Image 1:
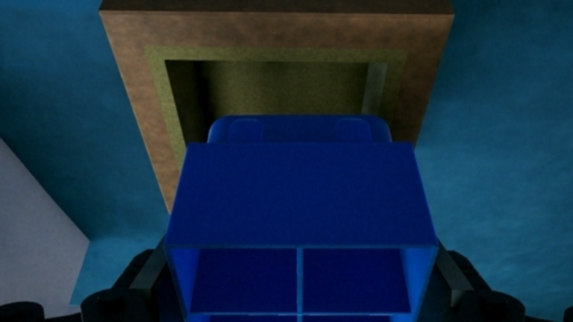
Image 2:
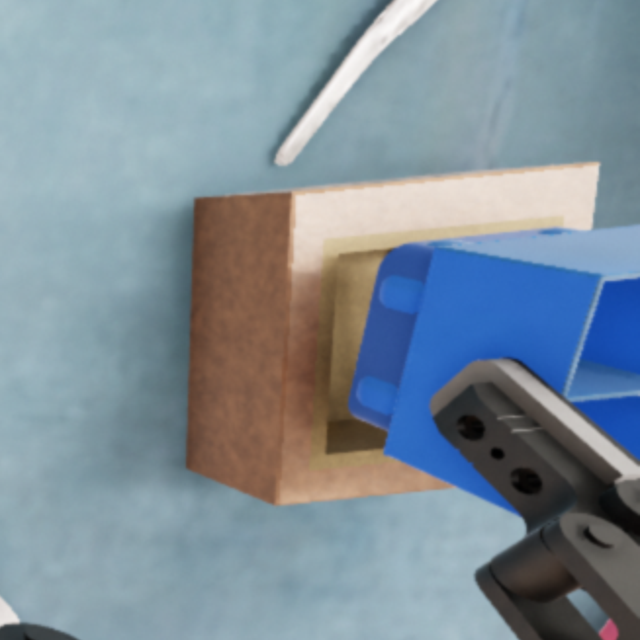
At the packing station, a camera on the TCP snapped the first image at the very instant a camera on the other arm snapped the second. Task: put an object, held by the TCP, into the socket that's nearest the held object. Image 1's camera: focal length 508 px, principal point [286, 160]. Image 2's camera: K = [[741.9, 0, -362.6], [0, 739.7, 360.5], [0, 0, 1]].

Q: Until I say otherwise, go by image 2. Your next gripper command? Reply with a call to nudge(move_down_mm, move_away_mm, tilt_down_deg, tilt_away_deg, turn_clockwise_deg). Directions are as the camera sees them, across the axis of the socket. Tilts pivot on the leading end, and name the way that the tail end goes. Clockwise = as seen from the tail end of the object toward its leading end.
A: nudge(6.9, 9.7, -9, -1, 1)
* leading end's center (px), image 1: [299, 180]
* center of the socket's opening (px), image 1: [277, 135]
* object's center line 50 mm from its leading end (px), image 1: [300, 305]
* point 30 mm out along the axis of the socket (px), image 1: [273, 206]
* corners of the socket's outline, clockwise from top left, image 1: [163, 59], [388, 62], [363, 192], [196, 188]
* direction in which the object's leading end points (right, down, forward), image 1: [0.01, -0.67, 0.74]
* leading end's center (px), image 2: [455, 327]
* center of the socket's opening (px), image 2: [433, 346]
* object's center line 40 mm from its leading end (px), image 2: [619, 370]
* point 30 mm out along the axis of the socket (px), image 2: [545, 361]
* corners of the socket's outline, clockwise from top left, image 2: [338, 253], [546, 233], [524, 434], [325, 454]
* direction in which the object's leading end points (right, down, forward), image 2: [-0.02, -0.33, 0.94]
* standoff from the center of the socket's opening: 13 mm
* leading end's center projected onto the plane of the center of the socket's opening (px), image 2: [412, 322]
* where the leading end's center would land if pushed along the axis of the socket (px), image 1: [299, 151]
